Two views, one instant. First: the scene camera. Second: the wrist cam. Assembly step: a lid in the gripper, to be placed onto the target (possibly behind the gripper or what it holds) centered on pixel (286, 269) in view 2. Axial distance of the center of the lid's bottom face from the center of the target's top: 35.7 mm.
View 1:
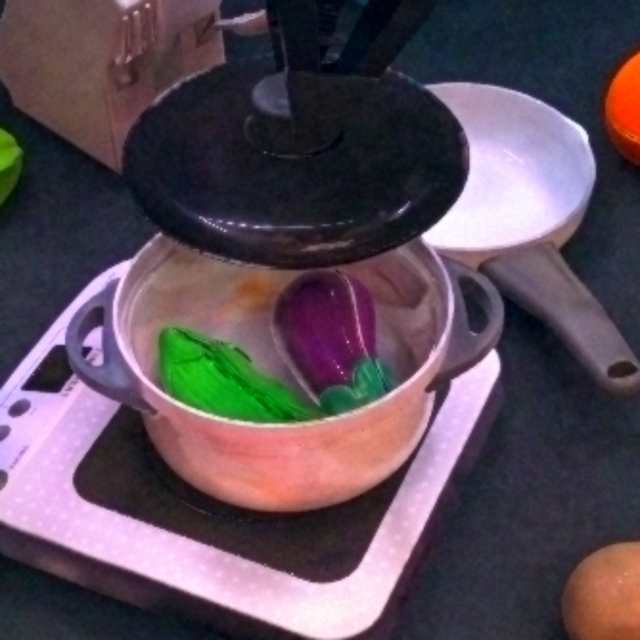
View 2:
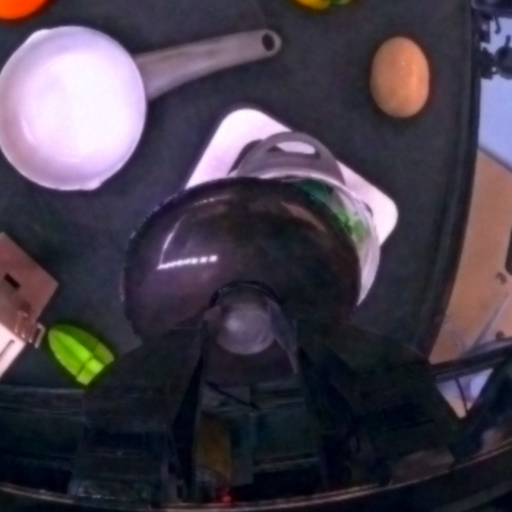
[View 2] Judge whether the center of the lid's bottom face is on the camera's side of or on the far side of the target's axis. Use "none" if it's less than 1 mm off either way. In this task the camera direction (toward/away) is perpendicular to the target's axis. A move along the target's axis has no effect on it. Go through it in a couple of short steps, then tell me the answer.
View 2: leading end at (241, 295), target at (286, 269)
View 1: leading end at (294, 159), target at (281, 299)
Let g be the gap along the axis, d the offset away from view 2's camera, and s the offset to the right in view 2
s ≈ -25.8 mm
In view 2 it looks 5.1 mm out along the axis: 0.55 g + 0.83 d + 0.1 s = 5.1
In view 1 it looks 45.9 mm out along the axis: 0.73 g - 0.2 d - 0.65 s = 45.9
Solving: g = 35.9 mm, d = -14.5 mm
Answer: Camera's side
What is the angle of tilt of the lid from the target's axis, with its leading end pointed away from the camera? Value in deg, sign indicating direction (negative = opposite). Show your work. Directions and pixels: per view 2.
Leading end at (241, 295)
20 mm back along its center line: (243, 322)
If it were straight, that would be at (244, 323)
The difference has a component of 1.2 px towards the camera
At about 1.79 px/mm, that's 1.2 / 1.79 = 0.7 mm
Its back end leans asin(0.7 / 20) = 2° that way, so its leading end points away from the camera
Answer: 2
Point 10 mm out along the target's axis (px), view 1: (280, 277)
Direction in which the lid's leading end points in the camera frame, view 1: [0.05, 0.66, 0.75]
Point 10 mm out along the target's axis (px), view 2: (289, 279)
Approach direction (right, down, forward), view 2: [-0.01, -0.51, 0.86]
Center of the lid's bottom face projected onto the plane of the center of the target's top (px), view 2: (237, 258)
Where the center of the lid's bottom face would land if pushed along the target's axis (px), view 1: (297, 242)
